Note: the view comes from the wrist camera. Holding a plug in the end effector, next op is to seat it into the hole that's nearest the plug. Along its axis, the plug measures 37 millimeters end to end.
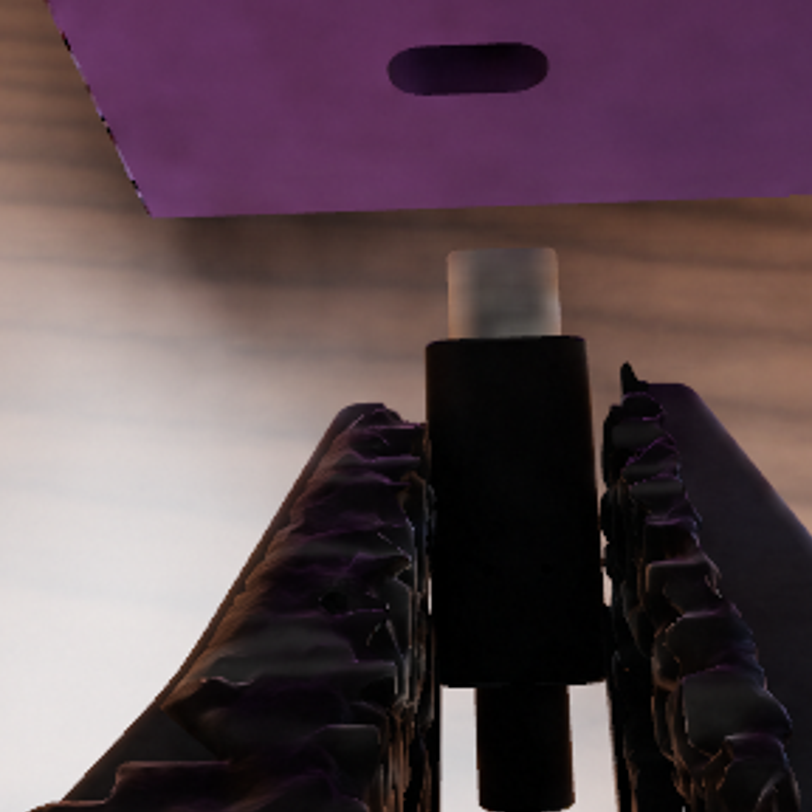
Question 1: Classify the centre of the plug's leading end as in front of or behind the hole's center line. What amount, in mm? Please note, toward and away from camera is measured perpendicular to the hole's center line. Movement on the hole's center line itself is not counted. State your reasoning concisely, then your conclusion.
Leading end at (501,251), hole at (467,69)
Gap along the axis ≈ 15.2 mm
Pushed straight in, it lands at (493,81)
Its miss has a component of 12.4 px away from the viewer
Scale that way ≈ 6.62 px/mm
Offset = 12.4 / 6.62 = 1.9 mm
Answer: behind, 1.9 mm
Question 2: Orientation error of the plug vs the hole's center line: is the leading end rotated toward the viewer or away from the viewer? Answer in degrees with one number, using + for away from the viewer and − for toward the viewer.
-15
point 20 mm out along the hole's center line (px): (476,301)
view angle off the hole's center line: 57 deg
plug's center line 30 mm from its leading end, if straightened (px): (523,692)
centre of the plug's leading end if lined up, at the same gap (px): (474,241)
